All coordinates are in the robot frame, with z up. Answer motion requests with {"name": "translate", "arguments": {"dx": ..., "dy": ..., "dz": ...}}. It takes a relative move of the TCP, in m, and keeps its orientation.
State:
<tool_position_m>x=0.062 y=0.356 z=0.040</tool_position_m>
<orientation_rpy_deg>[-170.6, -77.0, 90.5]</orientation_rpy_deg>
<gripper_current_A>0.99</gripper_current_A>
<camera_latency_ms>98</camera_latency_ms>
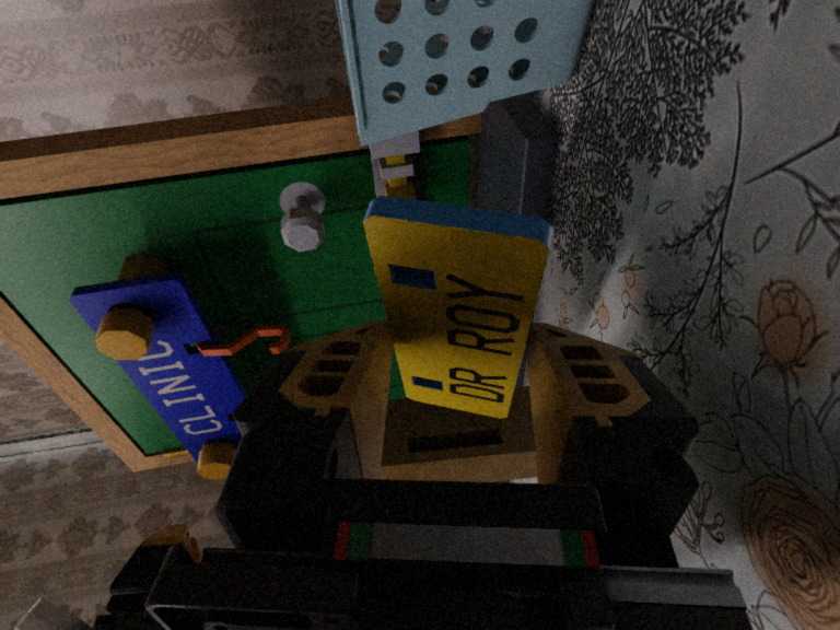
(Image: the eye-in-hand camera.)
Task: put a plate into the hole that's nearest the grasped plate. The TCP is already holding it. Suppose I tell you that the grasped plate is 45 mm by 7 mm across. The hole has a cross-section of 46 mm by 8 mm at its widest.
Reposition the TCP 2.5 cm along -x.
{"name": "translate", "arguments": {"dx": -0.025, "dy": 0.000, "dz": 0.000}}
